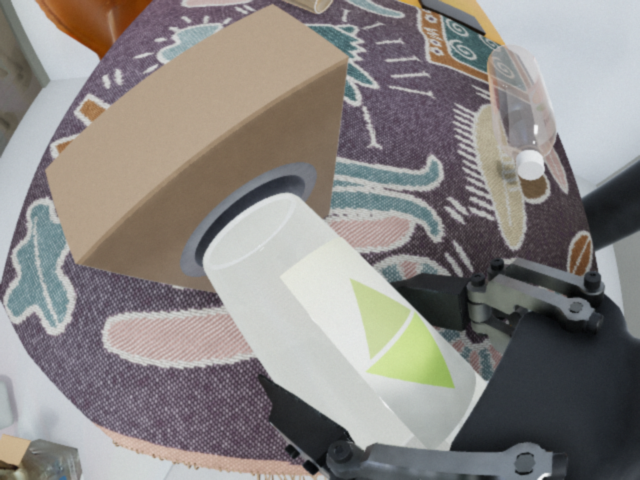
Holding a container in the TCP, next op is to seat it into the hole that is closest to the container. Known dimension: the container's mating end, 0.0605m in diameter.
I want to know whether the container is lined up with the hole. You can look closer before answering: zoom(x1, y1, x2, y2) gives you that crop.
zoom(140, 90, 530, 480)
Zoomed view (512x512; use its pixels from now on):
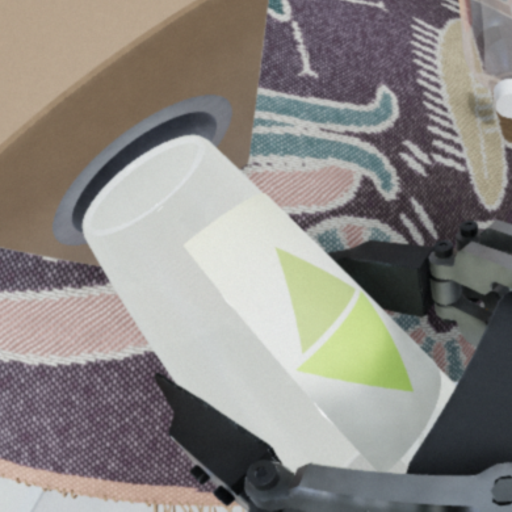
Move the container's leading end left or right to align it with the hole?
Right
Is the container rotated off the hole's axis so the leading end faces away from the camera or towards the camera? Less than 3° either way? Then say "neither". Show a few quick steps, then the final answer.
If it were straight, the container would be seen about 71° from end-on
It's seen about 71° from end-on
Its back end leans 71 - 71 = 0°
Answer: neither
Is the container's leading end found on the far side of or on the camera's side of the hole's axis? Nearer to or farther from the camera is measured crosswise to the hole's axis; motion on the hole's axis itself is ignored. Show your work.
Leading end at [141, 186], hole at [147, 176]
Gap along the axis ≈ -0.4 mm
Pushed straight in, it lands at [141, 187]
Its miss has a component of 5.2 px away from the camera
Scale that way ≈ 0.94 px/mm
Offset = 5.2 / 0.94 = 5.5 mm
Answer: Far side
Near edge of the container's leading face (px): [122, 164]
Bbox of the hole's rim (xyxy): [72, 112, 216, 233]
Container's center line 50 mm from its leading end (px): [232, 296]
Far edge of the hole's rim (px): [161, 196]
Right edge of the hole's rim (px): [216, 123]
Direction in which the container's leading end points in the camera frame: [-0.65, -0.74, 0.16]
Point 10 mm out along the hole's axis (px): [164, 198]
